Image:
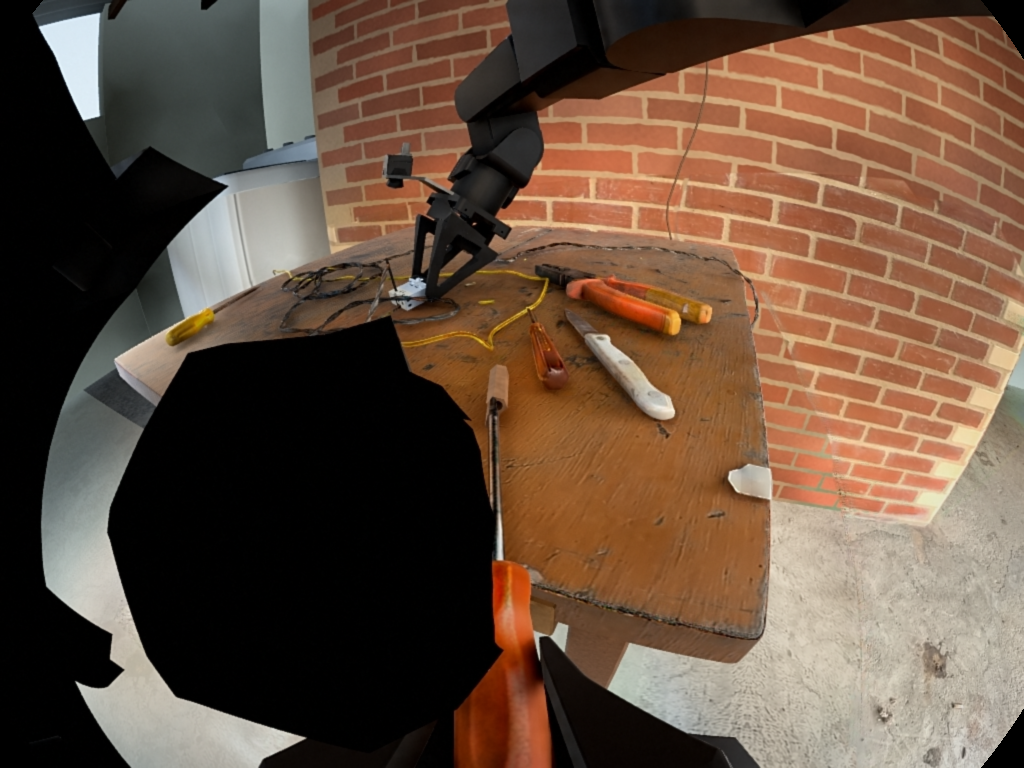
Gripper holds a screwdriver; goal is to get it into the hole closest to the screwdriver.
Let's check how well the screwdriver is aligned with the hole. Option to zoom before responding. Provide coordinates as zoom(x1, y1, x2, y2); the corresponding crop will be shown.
zoom(440, 360, 540, 460)
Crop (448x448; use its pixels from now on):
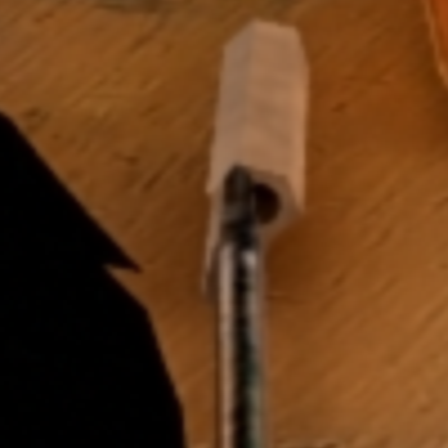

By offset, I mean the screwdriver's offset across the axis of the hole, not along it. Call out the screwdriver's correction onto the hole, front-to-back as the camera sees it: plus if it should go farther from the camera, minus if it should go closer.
+7.3 mm

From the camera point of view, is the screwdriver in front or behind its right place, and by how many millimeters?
In front, 7.3 mm

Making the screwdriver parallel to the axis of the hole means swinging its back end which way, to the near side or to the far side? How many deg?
1° to the near side

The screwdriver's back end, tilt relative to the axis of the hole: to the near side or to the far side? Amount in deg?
1° to the far side

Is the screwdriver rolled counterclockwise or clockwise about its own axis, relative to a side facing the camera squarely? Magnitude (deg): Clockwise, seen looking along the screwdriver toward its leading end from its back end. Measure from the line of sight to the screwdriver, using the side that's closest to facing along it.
Unclear from this view: probably between 6° clockwise and 23° counterclockwise. A closer look or another angle would help.
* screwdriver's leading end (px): [237, 166]
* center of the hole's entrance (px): [254, 204]
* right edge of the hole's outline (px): [281, 206]
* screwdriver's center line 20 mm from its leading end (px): [240, 269]
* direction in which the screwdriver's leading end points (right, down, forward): [-0.05, -0.53, 0.84]
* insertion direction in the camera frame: [0.01, -0.51, 0.86]
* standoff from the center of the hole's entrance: 3.3 mm
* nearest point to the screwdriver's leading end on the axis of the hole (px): [253, 219]
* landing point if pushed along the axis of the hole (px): [239, 151]
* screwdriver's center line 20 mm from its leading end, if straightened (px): [228, 265]
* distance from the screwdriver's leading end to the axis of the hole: 7.7 mm
